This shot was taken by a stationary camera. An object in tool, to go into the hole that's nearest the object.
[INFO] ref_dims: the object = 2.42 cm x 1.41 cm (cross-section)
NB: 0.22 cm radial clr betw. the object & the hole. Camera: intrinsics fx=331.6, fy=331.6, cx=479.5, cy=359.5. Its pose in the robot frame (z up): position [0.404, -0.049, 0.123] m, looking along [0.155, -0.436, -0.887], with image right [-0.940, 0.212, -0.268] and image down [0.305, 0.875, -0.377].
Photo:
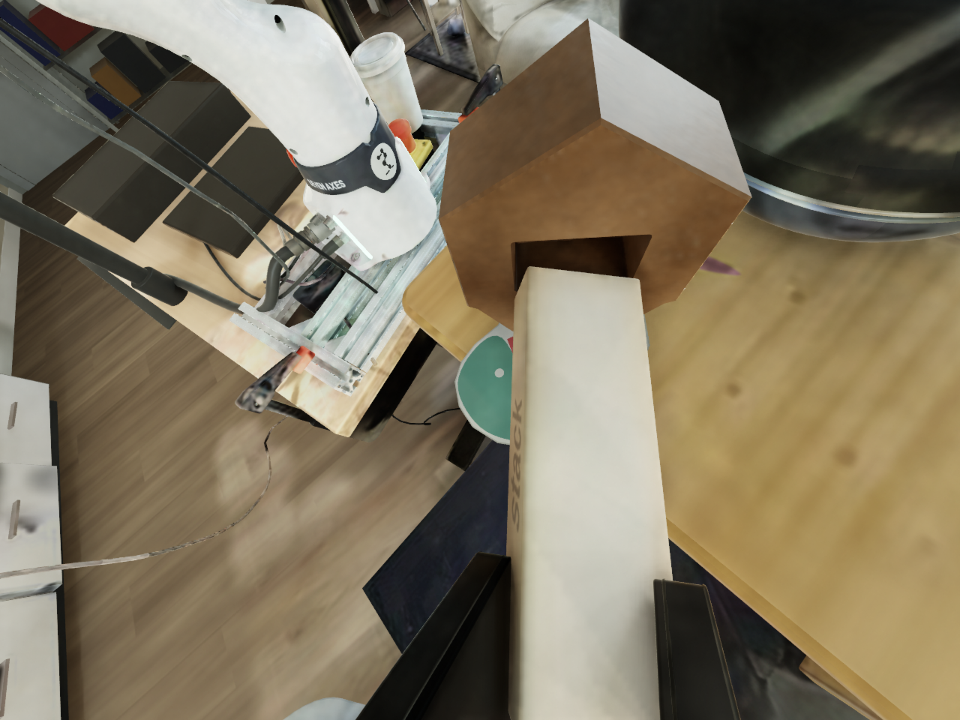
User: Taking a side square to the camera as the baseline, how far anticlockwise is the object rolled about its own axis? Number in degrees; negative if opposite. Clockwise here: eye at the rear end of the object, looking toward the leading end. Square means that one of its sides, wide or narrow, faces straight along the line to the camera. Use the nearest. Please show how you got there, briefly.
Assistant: Across its leading end, its midline runs from (520, 283) to (623, 294)
Square to the camera, that would run from (519, 293) to (630, 284)
So it's rolled about 22° clockwise
Answer: -22

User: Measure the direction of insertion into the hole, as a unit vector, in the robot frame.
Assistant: [-0.27, -0.96, 0.00]

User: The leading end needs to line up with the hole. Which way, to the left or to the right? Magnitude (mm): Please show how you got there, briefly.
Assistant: Leading end at (572, 289), hole at (574, 266)
Gap along the axis ≈ 5.8 mm
Pushed straight in, it lands at (571, 267)
Its miss has a component of 3.1 px to the left
Scale that way ≈ 4.49 px/mm
Offset = 3.1 / 4.49 = 0.7 mm
Answer: 0.7 mm right

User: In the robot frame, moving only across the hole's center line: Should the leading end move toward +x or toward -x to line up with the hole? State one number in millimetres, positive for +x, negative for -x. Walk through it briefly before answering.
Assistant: Move to the right ≈ 0.7 mm, along [-0.96, 0.27, 0.02]
Move away from the viewer ≈ -0.3 mm, along [-0.02, 0.01, -1.00]
x: 0.7 × -0.96 + -0.3 × -0.02 = -0.7 mm
Answer: -0.7

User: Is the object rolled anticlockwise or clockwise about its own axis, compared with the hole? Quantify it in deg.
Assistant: 14° clockwise

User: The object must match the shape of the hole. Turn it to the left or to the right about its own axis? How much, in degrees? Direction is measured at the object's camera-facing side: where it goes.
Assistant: 14° left

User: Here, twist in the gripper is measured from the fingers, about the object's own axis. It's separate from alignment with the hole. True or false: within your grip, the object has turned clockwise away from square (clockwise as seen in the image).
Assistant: True

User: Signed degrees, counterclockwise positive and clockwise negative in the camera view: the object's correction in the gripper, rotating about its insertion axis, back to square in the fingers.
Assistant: 33°

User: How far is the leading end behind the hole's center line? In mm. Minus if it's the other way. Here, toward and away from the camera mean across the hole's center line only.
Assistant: 0.3

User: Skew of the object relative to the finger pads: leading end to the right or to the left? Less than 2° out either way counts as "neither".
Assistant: neither

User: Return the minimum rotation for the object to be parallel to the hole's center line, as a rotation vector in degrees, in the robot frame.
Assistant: [3, -1, 1]

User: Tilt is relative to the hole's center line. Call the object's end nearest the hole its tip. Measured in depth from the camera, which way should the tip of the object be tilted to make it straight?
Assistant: Away from the camera
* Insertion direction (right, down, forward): [0.05, -0.92, 0.38]
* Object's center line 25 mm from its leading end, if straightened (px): (579, 395)
